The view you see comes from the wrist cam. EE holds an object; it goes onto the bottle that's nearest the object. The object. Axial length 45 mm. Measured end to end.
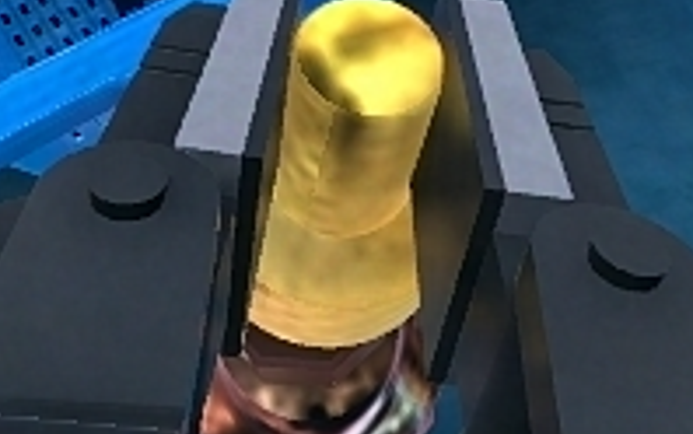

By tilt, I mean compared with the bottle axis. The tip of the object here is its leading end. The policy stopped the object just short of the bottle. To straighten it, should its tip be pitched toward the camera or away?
Its tip should be pitched away from the camera.
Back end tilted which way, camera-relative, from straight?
Away from the camera.
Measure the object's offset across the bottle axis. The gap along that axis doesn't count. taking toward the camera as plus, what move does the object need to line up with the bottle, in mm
+4.2 mm
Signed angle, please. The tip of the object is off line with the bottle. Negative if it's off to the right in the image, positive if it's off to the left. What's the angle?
7°
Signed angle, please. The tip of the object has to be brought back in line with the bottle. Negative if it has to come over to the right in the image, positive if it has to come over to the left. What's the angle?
-7°
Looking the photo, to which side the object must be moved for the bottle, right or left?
Left
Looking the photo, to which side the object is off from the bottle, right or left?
Right
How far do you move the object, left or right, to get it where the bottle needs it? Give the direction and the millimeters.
3.9 mm left
